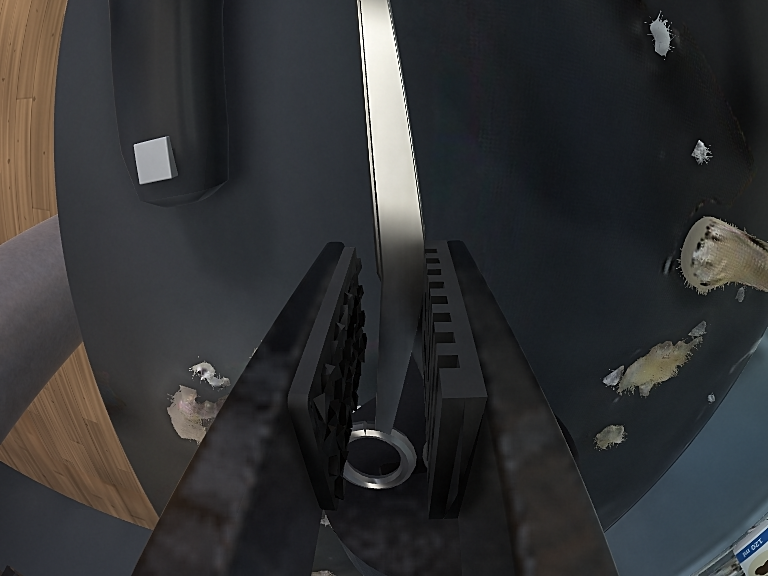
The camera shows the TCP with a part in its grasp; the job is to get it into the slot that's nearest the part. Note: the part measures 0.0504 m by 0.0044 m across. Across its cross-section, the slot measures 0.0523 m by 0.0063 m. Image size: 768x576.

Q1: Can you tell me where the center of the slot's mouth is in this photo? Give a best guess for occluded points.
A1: (451, 461)
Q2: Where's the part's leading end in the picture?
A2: (422, 484)
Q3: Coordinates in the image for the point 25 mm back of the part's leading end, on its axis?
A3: (417, 434)
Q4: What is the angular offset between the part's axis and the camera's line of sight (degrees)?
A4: 32
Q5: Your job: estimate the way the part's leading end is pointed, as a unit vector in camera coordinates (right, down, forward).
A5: [0.12, 0.89, 0.45]
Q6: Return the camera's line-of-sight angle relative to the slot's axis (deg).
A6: 35
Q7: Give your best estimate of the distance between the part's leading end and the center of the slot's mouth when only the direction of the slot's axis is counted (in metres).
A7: 0.0117
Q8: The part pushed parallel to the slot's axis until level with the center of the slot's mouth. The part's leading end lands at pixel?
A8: (423, 502)
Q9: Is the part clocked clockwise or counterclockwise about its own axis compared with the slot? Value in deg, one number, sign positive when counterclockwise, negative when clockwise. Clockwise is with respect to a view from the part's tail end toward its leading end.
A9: -6
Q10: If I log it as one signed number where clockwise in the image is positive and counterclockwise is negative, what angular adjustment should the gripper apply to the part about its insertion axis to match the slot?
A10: -6°
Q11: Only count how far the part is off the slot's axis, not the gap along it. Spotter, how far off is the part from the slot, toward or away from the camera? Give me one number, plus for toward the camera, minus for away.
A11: +17.0 mm
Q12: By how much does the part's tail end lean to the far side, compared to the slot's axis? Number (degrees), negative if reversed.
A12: 1
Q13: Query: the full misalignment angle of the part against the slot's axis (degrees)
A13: 1
